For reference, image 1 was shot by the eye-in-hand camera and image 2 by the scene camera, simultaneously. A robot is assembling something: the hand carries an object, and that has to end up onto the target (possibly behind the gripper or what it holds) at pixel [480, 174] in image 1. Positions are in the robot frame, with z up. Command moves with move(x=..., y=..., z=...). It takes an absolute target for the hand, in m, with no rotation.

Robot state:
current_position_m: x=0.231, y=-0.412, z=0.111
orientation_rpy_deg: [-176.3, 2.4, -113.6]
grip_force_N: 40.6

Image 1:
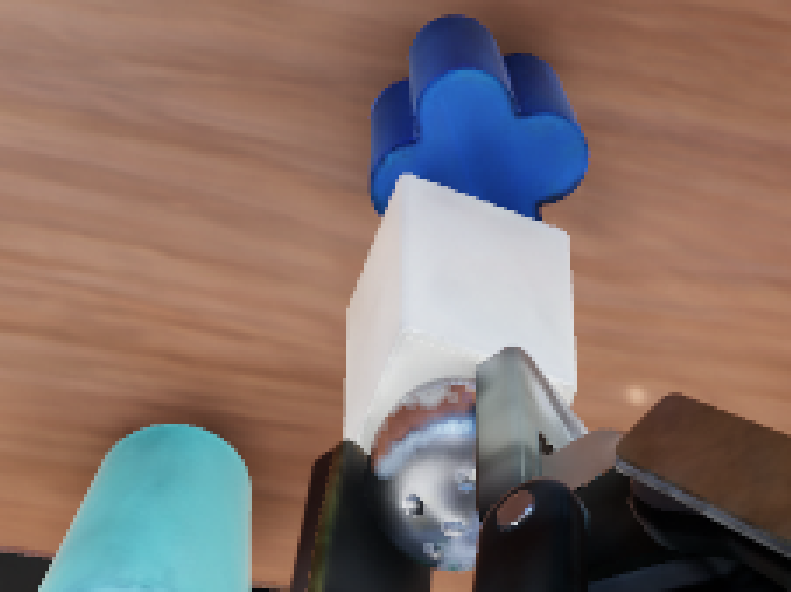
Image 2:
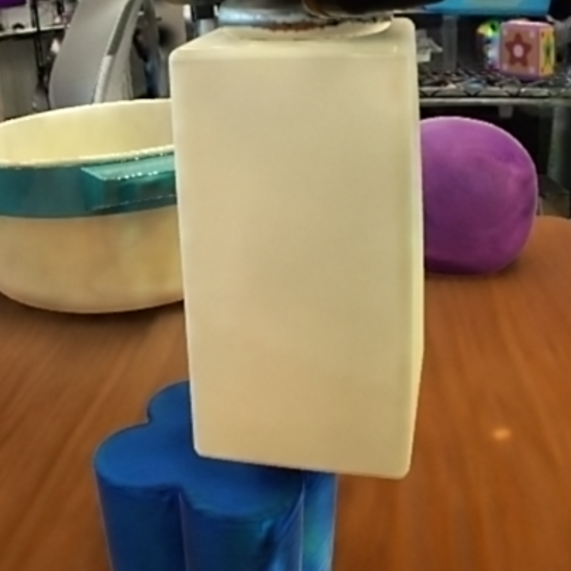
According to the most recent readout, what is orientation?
[-176.3, 2.4, -113.6]

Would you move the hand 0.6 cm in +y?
move(x=0.231, y=-0.406, z=0.111)
